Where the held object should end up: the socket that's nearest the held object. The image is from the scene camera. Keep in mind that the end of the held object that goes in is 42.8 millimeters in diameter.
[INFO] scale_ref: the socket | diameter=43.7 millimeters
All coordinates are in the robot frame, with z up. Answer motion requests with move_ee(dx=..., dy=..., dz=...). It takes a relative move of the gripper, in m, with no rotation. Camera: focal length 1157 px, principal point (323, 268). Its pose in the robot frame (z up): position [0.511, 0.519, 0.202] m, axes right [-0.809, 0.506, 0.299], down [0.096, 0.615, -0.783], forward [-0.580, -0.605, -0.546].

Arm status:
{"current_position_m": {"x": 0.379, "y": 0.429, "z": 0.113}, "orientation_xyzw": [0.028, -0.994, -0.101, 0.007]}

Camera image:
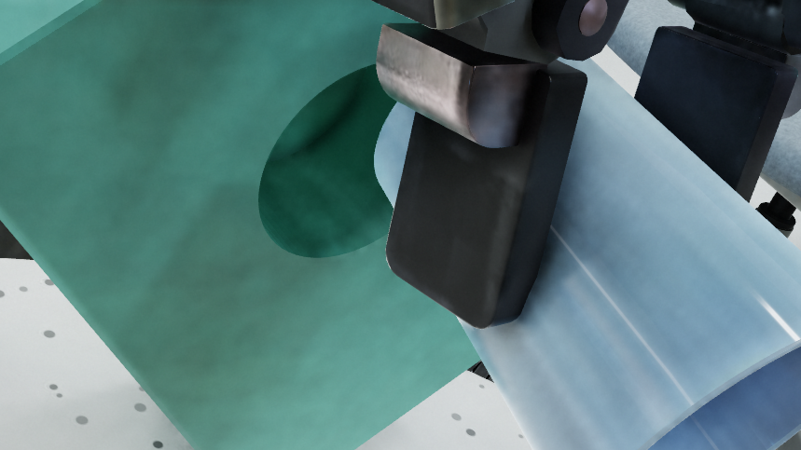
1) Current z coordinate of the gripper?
0.113
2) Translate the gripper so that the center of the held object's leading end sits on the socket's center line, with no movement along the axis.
move_ee(dx=0.000, dy=0.000, dz=-0.023)
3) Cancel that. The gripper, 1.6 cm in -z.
move_ee(dx=0.000, dy=0.000, dz=-0.016)
